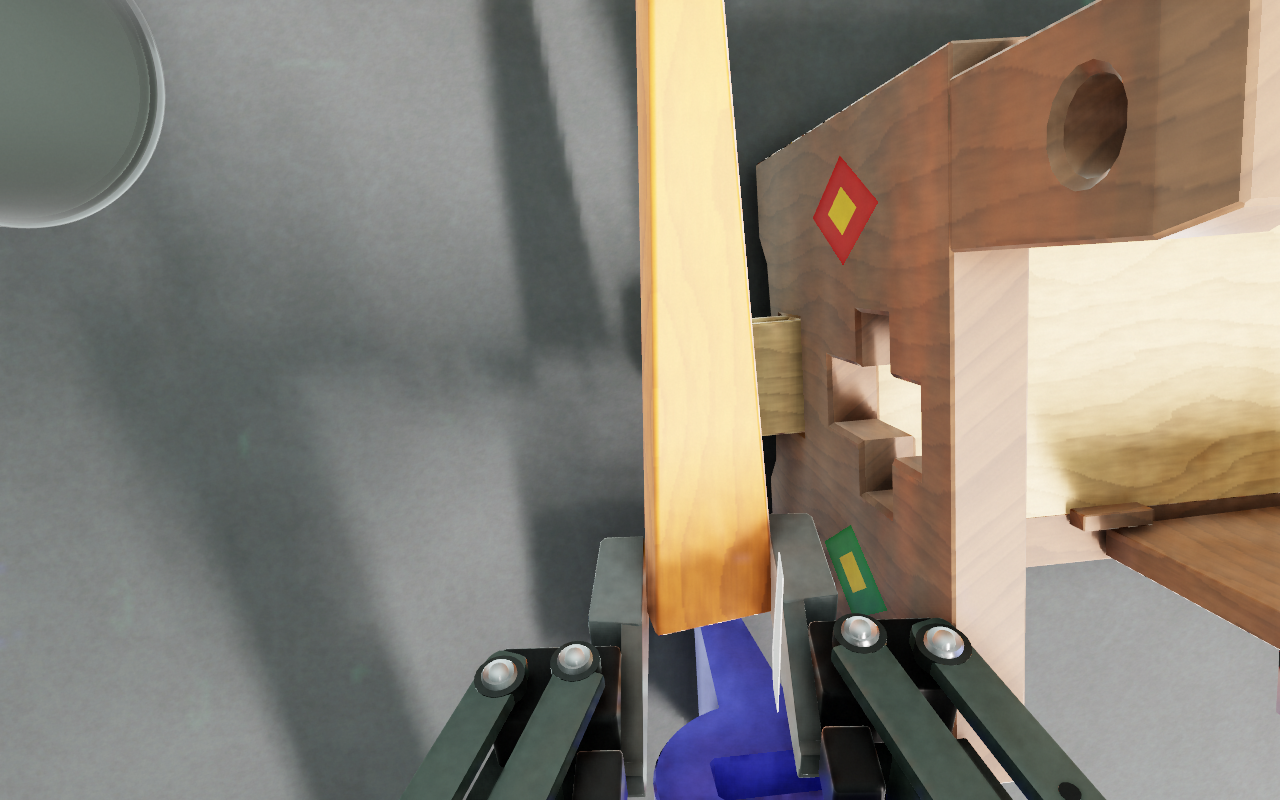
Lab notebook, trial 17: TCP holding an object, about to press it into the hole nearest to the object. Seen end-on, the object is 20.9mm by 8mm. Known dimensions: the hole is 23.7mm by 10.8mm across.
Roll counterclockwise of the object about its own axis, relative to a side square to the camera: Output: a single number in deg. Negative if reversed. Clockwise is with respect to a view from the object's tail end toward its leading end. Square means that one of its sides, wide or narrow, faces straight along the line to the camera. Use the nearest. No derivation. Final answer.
16
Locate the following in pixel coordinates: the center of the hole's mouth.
[783, 771]
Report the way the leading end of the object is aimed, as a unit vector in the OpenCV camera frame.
[0.08, 0.93, 0.37]
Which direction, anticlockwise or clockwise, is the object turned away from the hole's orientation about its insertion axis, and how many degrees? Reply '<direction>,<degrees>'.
anticlockwise,8
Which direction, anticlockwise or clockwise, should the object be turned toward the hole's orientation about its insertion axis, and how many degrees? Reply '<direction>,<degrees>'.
clockwise,8
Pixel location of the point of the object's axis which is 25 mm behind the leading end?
[703, 480]
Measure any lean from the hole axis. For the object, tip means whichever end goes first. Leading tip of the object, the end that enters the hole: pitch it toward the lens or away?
Toward the lens
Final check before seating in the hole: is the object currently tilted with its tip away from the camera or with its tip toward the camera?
It is tilted with its tip 12° away from the camera.
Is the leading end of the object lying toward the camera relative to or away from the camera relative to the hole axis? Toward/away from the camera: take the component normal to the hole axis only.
away
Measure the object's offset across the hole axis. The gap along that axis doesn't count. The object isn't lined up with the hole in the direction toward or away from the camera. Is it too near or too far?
Too far
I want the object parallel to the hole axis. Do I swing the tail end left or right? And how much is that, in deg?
0°
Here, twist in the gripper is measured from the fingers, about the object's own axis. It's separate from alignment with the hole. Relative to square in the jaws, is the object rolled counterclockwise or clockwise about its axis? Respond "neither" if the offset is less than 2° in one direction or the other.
counterclockwise
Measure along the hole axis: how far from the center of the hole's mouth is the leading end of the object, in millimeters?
27 mm
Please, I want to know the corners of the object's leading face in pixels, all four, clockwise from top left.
[645, 610], [760, 586], [778, 613], [657, 640]
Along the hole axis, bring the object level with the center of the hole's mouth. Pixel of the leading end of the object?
[718, 756]
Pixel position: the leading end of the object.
[711, 612]
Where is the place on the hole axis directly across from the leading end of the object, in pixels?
[778, 622]
